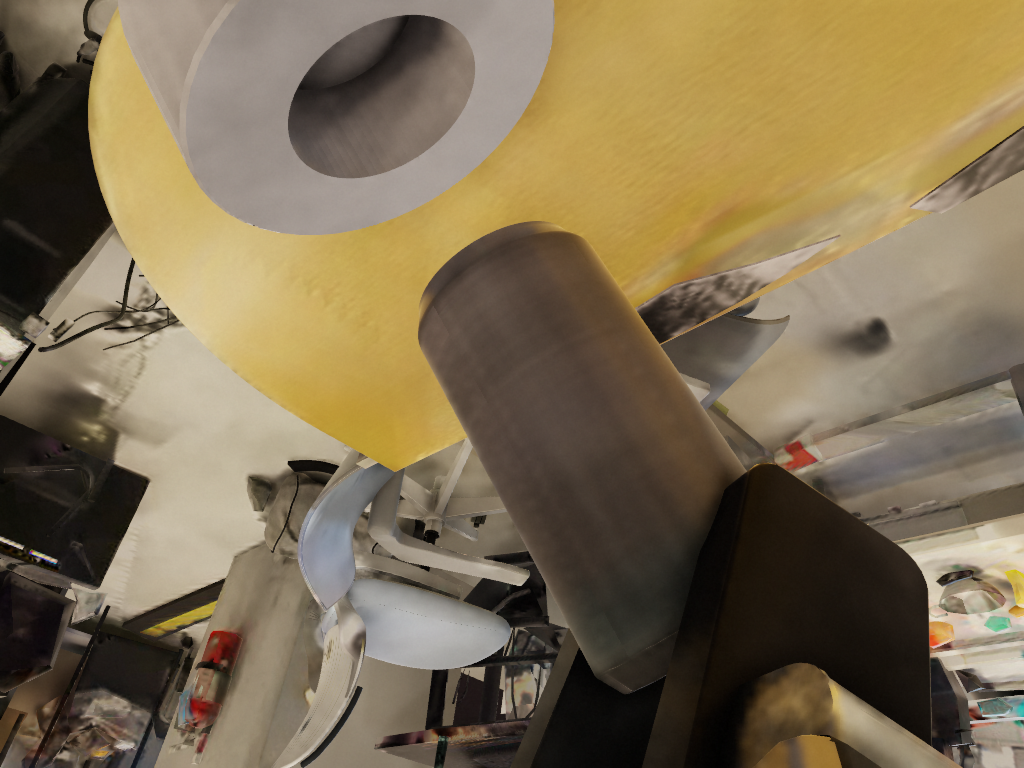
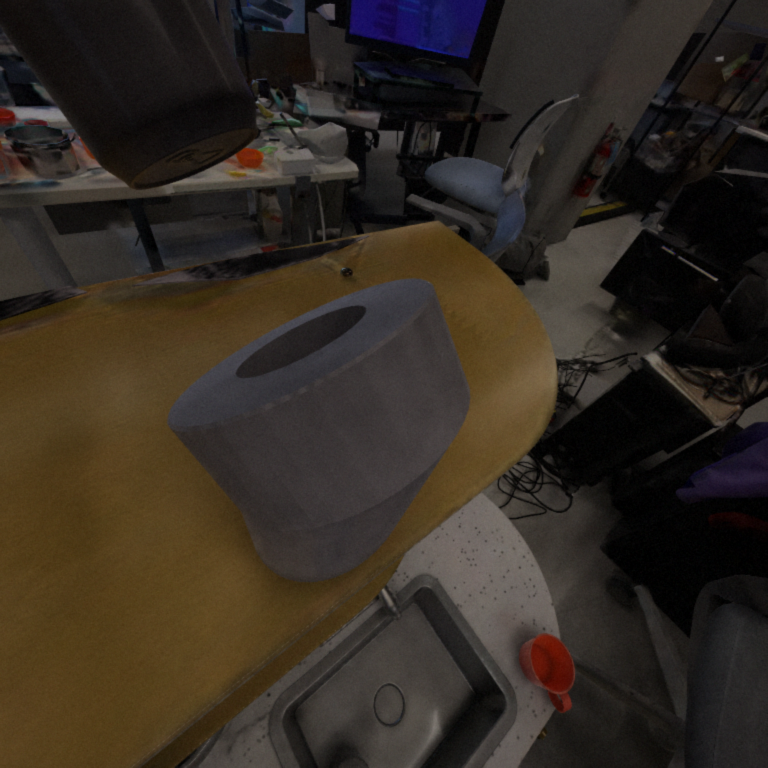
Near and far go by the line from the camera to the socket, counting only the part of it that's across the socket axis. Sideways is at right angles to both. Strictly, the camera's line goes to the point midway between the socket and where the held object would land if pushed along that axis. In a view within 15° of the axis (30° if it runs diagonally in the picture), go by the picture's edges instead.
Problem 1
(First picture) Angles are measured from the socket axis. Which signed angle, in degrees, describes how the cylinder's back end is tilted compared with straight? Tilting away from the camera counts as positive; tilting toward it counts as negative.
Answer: -5°
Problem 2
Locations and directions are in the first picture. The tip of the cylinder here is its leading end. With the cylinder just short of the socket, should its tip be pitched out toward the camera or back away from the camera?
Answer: Out toward the camera
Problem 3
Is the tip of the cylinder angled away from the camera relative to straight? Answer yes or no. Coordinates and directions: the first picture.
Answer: yes
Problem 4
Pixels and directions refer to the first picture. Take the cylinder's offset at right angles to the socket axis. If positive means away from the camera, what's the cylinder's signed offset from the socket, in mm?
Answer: -2.2 mm
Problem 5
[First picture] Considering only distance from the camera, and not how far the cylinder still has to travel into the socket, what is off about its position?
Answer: It is too close to the camera
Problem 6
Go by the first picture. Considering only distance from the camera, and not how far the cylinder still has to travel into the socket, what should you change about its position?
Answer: Move it farther from the camera
